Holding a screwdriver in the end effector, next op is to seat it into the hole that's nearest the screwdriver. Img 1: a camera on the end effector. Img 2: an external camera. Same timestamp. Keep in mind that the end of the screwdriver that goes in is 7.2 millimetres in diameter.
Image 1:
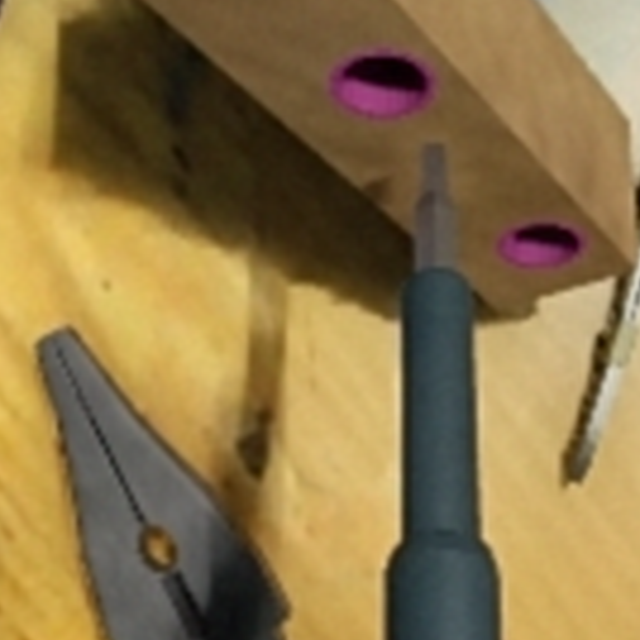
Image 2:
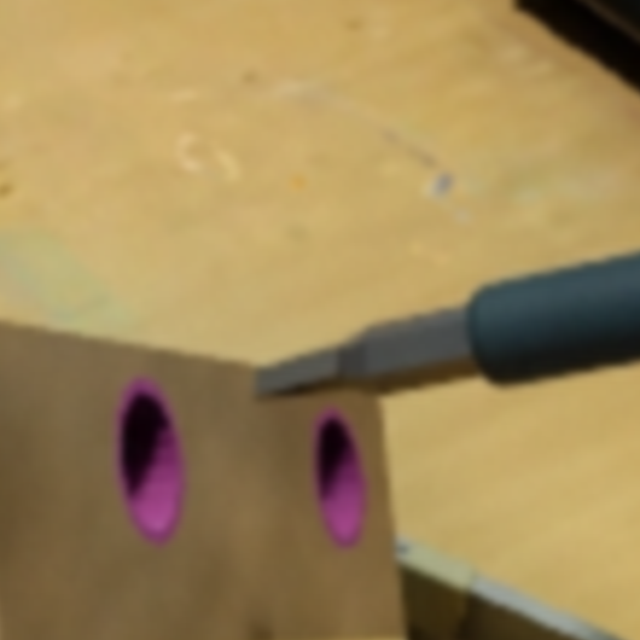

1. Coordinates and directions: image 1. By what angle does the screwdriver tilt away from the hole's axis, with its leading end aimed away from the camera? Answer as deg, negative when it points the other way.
4
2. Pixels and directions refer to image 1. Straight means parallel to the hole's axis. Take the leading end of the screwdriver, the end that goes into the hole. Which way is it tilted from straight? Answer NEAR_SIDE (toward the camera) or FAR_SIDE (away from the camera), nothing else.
FAR_SIDE
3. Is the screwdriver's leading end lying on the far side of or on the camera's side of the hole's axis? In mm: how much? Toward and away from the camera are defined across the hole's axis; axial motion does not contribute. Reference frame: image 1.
0 mm
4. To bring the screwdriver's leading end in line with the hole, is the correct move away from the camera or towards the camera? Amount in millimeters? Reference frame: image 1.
0 mm
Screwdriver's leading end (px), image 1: [433, 144]
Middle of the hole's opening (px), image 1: [382, 85]
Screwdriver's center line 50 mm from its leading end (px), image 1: [442, 594]
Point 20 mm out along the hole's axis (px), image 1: [381, 250]
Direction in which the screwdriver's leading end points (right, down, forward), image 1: [-0.02, -0.90, 0.44]
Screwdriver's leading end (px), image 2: [256, 384]
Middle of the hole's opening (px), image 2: [150, 460]
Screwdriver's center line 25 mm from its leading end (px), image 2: [587, 317]
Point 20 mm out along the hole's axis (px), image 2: [419, 424]
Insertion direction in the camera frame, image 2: [-0.92, 0.19, 0.33]
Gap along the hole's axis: 7 mm
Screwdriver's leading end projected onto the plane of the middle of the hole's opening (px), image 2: [161, 397]
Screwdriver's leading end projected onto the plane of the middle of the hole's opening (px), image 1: [433, 86]
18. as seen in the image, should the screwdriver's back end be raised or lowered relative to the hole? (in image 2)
it should be lowered.
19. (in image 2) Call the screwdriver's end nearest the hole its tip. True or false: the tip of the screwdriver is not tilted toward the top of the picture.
True
